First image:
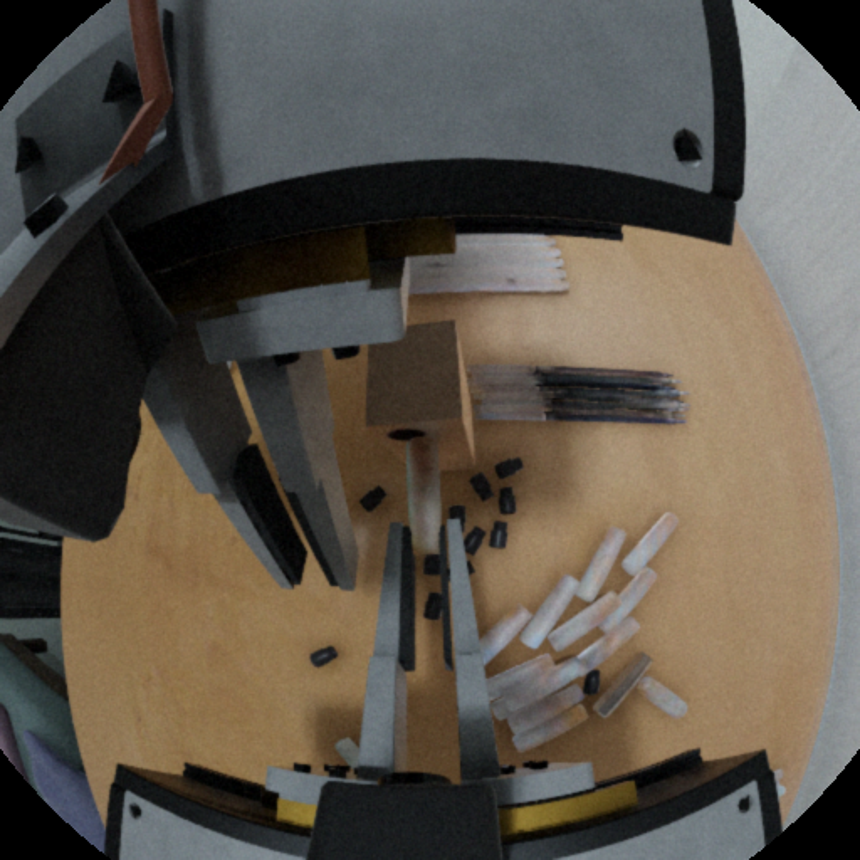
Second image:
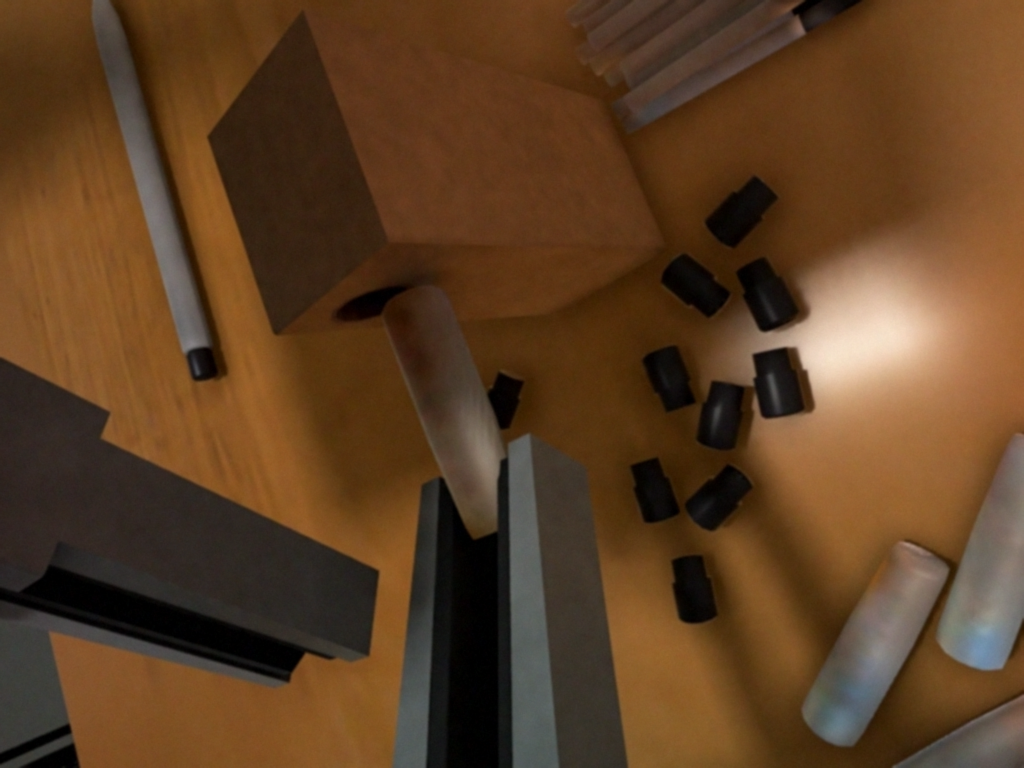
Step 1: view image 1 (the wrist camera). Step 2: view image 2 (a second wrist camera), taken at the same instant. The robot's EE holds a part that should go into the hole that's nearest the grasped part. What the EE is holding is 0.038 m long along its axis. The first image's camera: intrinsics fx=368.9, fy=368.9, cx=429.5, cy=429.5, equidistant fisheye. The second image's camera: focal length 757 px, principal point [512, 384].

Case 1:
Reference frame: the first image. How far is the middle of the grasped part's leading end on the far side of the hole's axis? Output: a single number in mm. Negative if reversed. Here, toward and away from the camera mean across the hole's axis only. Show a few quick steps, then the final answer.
The first image: leading end at [421, 440], hole at [406, 435]
The second image: leading end at [410, 297], hole at [374, 304]
Let g be the gap along the axis, d the offset away from the first image's camera, and s the offset to the right in the first image
s ≈ 5.1 mm
In the first image it looks 1.7 mm out along the axis: 0.95 g + 0.3 d - 0.01 s = 1.7
In the second image it looks 5.6 mm across the axis (right is positive): 0.58 d + 0.81 s = 5.6
Solving: g = 1.0 mm, d = 2.5 mm
So: 2.5

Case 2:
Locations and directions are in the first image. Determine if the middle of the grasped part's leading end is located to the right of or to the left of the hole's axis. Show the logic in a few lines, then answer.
Leading end at [421, 440], hole at [406, 435]
Gap along the axis ≈ 1.0 mm
Pushed straight in, it lands at [421, 437]
Its miss has a component of 15.2 px to the right
Scale that way ≈ 2.99 px/mm
Offset = 15.2 / 2.99 = 5.1 mm
So: Right

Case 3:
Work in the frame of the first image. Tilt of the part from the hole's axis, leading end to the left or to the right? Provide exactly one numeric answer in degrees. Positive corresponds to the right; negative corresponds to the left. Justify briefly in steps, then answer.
Leading end at [421, 440]
30 mm back along its center line: [425, 529]
If it were straight, that would be at [424, 529]
The difference has a component of 0.8 px to the right
At about 3.12 px/mm, that's 0.8 / 3.12 = 0.3 mm
Its tail end leans asin(0.3 / 30) = 1° that way, so its leading end points to the left
So: -1

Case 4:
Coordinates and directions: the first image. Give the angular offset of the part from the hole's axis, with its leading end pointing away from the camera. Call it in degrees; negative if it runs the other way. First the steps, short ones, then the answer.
If it were straight, the part would be seen about 73° from end-on
It's seen about 74° from end-on
Its tail end leans 74 - 73 = 1° further from the camera, so its leading end points nearer to the camera
So: -1

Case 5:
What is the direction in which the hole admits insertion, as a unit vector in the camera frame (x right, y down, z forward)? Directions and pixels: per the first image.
[-0.04, -0.95, 0.31]

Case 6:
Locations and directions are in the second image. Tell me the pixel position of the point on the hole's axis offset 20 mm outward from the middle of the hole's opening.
[417, 424]

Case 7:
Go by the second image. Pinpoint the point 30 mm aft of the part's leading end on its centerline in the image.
[481, 477]

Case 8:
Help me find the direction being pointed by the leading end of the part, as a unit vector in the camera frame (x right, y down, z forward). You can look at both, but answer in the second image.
[-0.37, -0.92, 0.14]

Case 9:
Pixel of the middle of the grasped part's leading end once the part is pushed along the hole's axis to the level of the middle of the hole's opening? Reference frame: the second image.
[408, 291]
